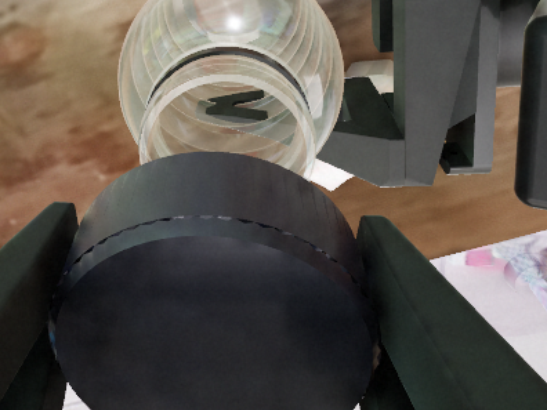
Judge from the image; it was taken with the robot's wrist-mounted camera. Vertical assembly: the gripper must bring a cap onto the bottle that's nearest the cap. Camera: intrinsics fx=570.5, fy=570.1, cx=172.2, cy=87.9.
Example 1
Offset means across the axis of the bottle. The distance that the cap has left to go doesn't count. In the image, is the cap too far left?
Yes

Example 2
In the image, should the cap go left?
No

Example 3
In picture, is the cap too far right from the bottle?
No

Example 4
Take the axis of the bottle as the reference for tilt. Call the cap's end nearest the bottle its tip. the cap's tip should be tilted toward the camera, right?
no

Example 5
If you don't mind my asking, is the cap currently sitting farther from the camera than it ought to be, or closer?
closer
